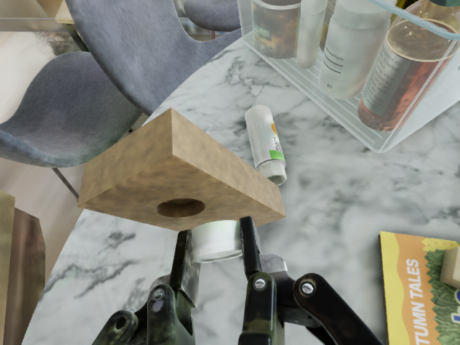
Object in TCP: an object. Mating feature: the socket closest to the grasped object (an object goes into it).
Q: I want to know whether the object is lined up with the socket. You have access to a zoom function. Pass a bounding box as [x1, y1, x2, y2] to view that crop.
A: [120, 120, 340, 340]
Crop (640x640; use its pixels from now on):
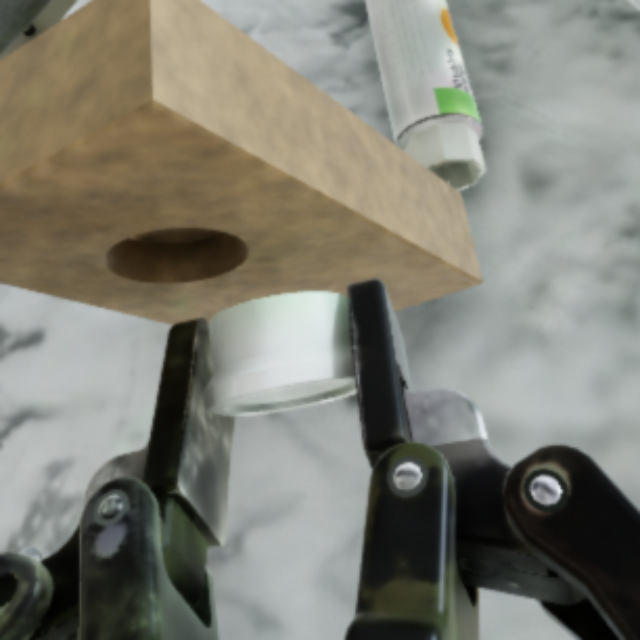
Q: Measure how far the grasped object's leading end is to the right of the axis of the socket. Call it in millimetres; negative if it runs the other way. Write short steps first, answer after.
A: Leading end at [279, 313], socket at [177, 257]
Gap along the axis ≈ 16.4 mm
Pushed straight in, it lands at [271, 238]
Its miss has a component of 94.7 px right
Scale that way ≈ 4.68 px/mm
Offset = 94.7 / 4.68 = 20.2 mm
=> 20.2
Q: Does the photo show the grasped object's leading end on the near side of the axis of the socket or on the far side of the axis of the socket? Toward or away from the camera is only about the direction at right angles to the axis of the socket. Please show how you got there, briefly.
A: Leading end at [279, 313], socket at [177, 257]
Gap along the axis ≈ 16.4 mm
Pushed straight in, it lands at [271, 238]
Its miss has a component of 10.4 px to the near side
Scale that way ≈ 1.81 px/mm
Offset = 10.4 / 1.81 = 5.7 mm
=> Near side
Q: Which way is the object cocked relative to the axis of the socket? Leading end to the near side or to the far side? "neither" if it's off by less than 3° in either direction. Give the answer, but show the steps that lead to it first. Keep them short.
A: Leading end at [279, 313]
10 mm back along its center line: [287, 362]
If it were straight, that would be at [284, 362]
The difference has a component of 0.9 px to the far side
At about 1.32 px/mm, that's 0.9 / 1.32 = 0.7 mm
Its rear end leans asin(0.7 / 10) = 4° that way, so its leading end points to the near side
=> Near side
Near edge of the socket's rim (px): [171, 228]
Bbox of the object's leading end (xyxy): [208, 290, 348, 332]
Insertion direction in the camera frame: [-0.13, -0.86, 0.49]
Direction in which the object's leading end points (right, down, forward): [-0.17, -0.89, 0.42]
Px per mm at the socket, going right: 4.7
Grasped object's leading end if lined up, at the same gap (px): [181, 331]
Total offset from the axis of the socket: 21.0 mm
